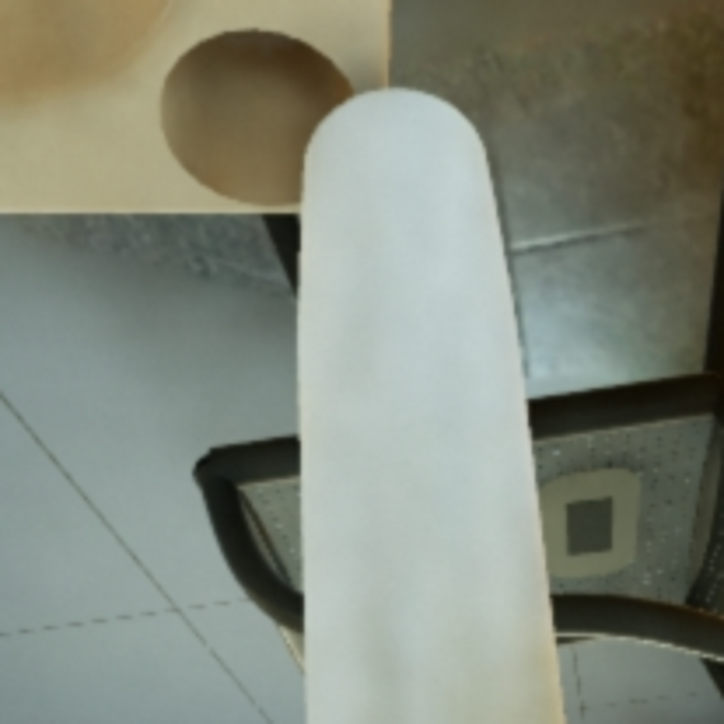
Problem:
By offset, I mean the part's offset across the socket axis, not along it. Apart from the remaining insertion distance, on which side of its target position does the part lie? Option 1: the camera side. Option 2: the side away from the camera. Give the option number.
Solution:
2
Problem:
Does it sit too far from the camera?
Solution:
Yes.
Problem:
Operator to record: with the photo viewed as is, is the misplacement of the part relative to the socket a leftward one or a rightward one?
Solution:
Rightward
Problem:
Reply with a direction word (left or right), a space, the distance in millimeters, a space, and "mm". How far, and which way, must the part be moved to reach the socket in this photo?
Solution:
left 10.7 mm
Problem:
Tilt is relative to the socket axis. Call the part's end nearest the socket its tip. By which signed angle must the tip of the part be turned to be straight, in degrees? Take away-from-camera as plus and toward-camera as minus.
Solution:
-4°
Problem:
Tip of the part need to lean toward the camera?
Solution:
Yes
